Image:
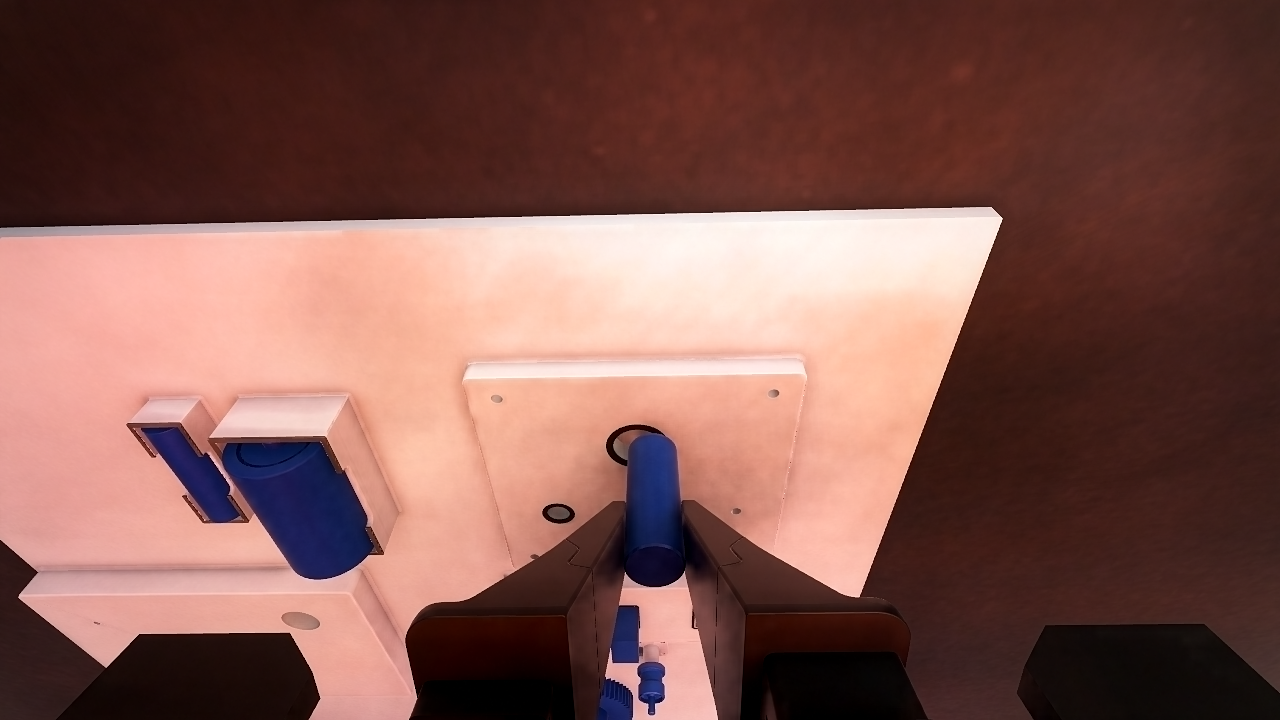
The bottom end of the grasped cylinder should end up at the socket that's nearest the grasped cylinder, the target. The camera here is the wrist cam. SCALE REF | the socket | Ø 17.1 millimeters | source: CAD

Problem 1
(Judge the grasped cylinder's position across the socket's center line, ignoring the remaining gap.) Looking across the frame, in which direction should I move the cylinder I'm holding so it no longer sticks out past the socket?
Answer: To the left.
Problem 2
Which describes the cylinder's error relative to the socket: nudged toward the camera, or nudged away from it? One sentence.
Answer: It's nudged toward the camera.
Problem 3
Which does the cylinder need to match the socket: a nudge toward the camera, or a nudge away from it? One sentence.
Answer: It needs a nudge away from the camera.
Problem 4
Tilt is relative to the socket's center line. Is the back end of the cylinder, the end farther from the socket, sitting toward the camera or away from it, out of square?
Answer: Toward the camera
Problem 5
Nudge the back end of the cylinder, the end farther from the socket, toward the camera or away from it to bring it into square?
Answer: Away from it
